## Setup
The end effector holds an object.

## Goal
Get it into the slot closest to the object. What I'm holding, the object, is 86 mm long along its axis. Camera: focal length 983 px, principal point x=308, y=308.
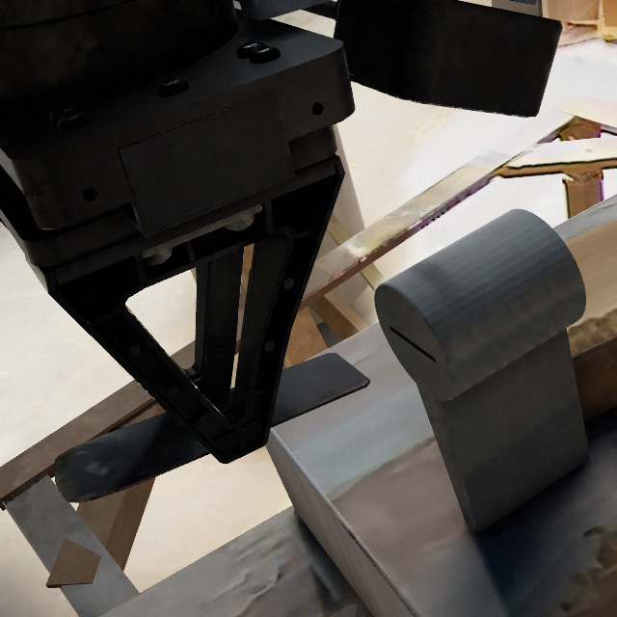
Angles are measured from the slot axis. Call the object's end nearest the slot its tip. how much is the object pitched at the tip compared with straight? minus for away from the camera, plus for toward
-6°
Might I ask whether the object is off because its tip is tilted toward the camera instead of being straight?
No
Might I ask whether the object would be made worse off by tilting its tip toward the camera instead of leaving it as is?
No
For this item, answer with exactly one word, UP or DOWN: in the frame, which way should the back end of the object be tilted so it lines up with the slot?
DOWN
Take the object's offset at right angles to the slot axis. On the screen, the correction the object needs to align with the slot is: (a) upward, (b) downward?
(b) downward
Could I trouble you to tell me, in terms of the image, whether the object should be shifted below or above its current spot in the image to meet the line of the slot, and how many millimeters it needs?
Below, 3 mm
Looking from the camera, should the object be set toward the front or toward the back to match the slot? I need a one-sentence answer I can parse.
It should be set toward the back.
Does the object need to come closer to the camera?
No.
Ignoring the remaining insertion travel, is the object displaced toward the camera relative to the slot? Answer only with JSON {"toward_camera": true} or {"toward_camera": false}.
{"toward_camera": true}
